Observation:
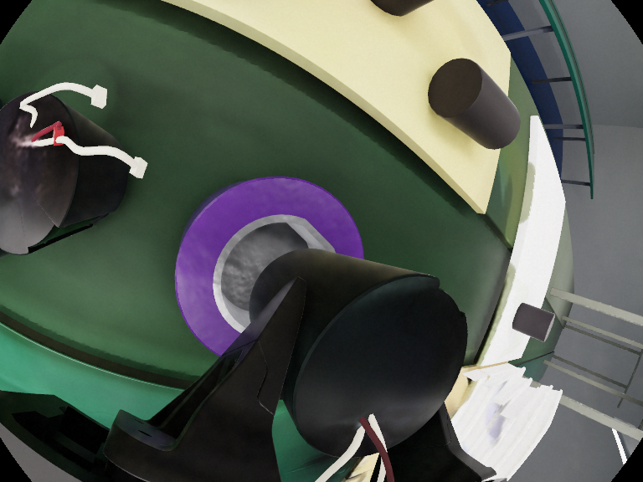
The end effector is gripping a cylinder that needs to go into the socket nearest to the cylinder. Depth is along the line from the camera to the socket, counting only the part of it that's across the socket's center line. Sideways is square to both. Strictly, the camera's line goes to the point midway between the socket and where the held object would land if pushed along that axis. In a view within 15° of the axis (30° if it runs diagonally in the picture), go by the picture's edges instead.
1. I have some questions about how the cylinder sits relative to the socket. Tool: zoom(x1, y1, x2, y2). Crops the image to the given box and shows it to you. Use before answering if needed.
zoom(120, 100, 490, 470)
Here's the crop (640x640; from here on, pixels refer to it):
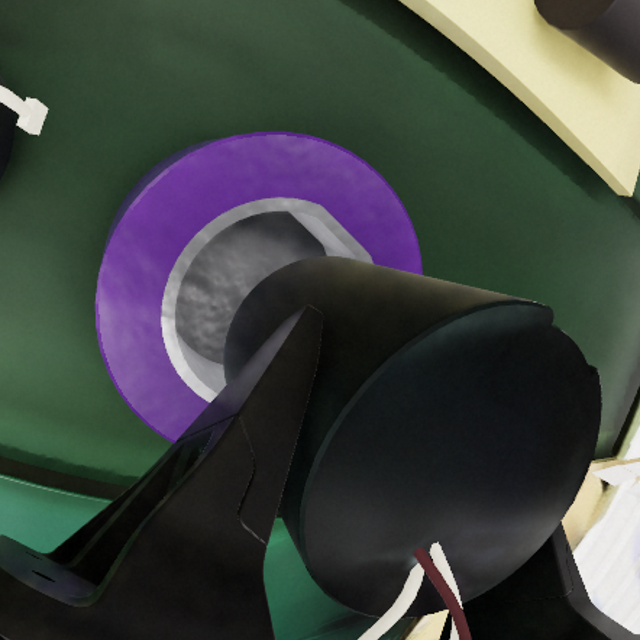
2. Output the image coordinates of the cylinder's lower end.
[321, 354]
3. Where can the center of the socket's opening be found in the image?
[278, 314]
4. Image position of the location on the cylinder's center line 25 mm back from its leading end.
[346, 375]
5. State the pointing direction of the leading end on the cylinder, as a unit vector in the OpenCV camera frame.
[-0.38, -0.05, 0.92]
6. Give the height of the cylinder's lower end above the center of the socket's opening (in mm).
10 mm
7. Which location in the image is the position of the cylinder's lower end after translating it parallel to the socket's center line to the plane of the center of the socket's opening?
[311, 344]
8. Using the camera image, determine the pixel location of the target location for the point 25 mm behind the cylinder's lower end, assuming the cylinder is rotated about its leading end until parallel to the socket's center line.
[352, 382]
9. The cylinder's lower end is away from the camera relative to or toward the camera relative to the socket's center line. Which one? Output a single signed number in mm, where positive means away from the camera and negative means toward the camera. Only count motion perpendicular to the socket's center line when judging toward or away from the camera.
20
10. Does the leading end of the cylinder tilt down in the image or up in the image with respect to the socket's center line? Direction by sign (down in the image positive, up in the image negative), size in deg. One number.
0.9
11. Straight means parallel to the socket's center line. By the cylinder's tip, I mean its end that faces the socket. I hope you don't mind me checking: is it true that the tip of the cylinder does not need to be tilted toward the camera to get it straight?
No
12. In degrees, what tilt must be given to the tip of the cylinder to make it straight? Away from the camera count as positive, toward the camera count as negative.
-9.8°
